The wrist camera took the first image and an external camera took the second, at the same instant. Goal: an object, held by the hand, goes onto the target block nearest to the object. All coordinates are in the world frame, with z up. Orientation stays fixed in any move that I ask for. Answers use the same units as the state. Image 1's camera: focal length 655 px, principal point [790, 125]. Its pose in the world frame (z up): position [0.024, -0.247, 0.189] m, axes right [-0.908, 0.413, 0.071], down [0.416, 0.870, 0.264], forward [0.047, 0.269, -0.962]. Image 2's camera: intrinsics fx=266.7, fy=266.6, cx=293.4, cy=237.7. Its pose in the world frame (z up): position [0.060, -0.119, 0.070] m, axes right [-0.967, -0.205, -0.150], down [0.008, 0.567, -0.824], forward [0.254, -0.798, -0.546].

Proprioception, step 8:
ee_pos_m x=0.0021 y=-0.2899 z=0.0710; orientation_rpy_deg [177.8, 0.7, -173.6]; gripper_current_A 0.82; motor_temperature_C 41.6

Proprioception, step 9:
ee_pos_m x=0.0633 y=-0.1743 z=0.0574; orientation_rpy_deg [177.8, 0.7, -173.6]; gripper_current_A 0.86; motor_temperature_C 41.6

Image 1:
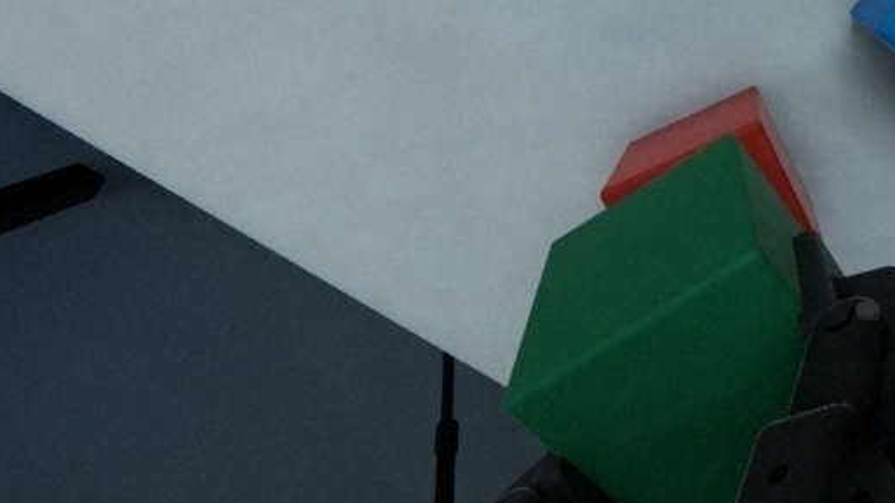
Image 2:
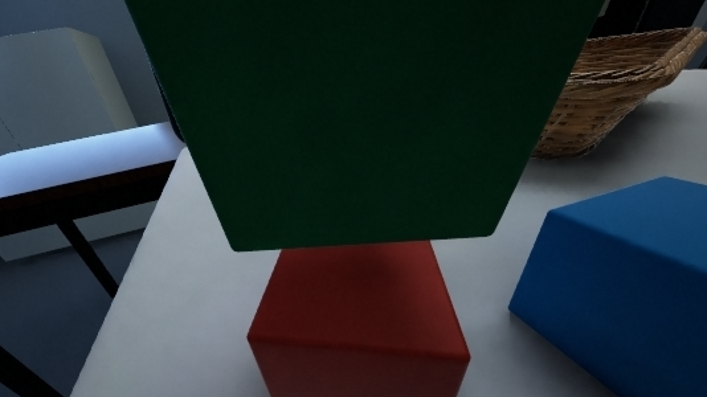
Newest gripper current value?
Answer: 0.86 A

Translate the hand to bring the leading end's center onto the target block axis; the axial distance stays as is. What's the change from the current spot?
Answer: x=-0.0010 y=0.0061 z=0.0000

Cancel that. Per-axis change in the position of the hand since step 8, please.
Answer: x=0.0612 y=0.1156 z=-0.0136
